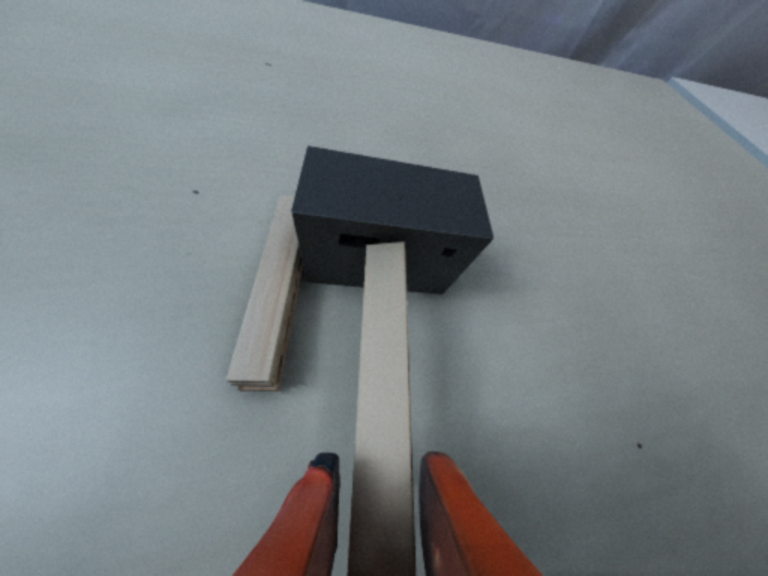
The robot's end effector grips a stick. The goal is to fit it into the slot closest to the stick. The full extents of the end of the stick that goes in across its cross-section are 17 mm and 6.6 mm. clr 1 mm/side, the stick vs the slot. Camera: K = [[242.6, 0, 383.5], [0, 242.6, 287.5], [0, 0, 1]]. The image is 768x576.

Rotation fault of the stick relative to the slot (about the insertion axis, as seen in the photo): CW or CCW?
CCW
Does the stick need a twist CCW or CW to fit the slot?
It needs a 19° twist CW.
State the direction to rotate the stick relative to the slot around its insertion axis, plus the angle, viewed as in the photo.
clockwise, 19°
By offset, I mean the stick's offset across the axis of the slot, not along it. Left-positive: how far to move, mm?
12.0 mm
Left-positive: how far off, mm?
-12.0 mm
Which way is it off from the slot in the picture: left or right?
Right
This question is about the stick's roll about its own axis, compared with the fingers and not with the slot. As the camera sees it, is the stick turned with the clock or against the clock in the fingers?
against
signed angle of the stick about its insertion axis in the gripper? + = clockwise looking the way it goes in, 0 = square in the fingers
-12°
